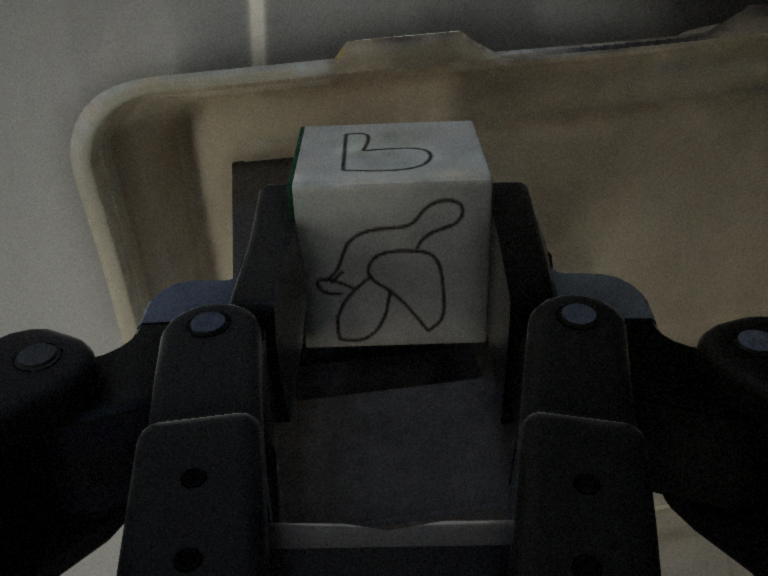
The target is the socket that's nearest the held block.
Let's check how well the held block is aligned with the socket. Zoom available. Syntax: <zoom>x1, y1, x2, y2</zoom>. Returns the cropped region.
<zoom>240, 0, 670, 430</zoom>
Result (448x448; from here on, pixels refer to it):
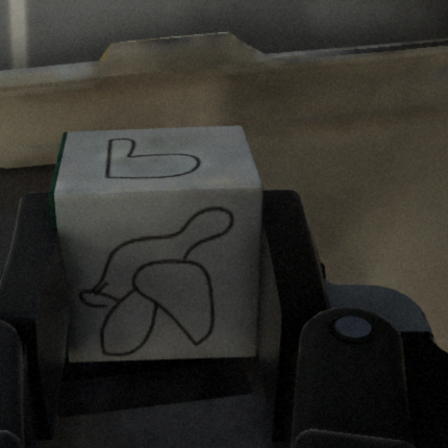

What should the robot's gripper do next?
Swing the held block's tail end 6° towards the camera, pivoting on its leading end. Turn it 9° counterclockwise, as seen from its tail end. Move the held block 3.0 mm left and 1.6 mm towards the camera. Then slide it straight in.

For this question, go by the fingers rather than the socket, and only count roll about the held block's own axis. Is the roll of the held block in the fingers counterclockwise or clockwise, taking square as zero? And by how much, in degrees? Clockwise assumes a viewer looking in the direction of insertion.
1° counterclockwise

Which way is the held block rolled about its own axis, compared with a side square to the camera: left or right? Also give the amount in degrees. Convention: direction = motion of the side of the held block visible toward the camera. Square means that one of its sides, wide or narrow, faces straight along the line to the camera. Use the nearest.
1° left

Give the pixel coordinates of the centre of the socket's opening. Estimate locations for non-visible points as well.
[142, 349]

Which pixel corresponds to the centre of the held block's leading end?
[158, 316]

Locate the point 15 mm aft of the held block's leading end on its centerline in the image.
[155, 238]

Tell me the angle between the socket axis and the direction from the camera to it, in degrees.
52

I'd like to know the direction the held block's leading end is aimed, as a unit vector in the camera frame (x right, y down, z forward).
[0.04, 0.87, 0.49]

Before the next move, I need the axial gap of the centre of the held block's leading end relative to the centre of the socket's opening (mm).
6.2

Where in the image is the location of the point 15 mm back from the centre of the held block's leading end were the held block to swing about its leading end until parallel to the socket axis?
[156, 243]

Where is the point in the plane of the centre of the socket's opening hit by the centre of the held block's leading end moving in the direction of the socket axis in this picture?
[159, 343]
